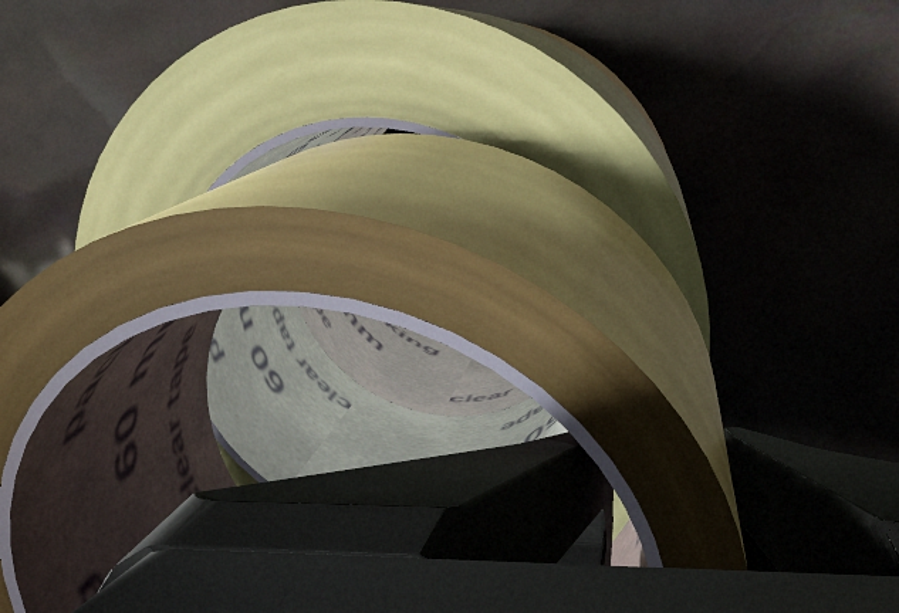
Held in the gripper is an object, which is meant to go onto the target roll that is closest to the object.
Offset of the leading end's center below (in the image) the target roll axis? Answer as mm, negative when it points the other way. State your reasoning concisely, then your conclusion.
Leading end at (425,424), target roll at (380,344)
Gap along the axis ≈ 7.7 mm
Pushed straight on, it lands at (435,404)
Its miss has a component of 58.0 px down in the image
Scale that way ≈ 5.32 px/mm
Offset = 58.0 / 5.32 = 10.9 mm
Answer: 10.9
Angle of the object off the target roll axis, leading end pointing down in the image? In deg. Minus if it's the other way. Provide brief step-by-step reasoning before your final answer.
Leading end at (425,424)
10 mm back along its center line: (408,454)
If it were straight, that would be at (409,452)
The difference has a component of 2.4 px down in the image
At about 5.77 px/mm, that's 2.4 / 5.77 = 0.4 mm
Its rear end leans asin(0.4 / 10) = 2° that way, so its leading end points up in the image
Answer: -2
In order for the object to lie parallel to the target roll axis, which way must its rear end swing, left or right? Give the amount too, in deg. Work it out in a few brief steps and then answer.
Leading end at (425,424)
10 mm back along its center line: (408,454)
If it were straight, that would be at (409,452)
The difference has a component of 0.5 px left
At about 6.29 px/mm, that's 0.5 / 6.29 = 0.1 mm
Its rear end leans asin(0.1 / 10) = 1° that way, so its leading end points right
Answer: Right, 1°
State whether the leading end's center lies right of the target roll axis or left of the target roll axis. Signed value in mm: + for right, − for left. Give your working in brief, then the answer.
Leading end at (425,424), target roll at (380,344)
Gap along the axis ≈ 7.7 mm
Pushed straight on, it lands at (435,404)
Its miss has a component of 52.0 px right
Scale that way ≈ 5.61 px/mm
Offset = 52.0 / 5.61 = 9.3 mm
Answer: 9.3
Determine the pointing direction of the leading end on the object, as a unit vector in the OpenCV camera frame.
[0.12, -0.35, 0.93]
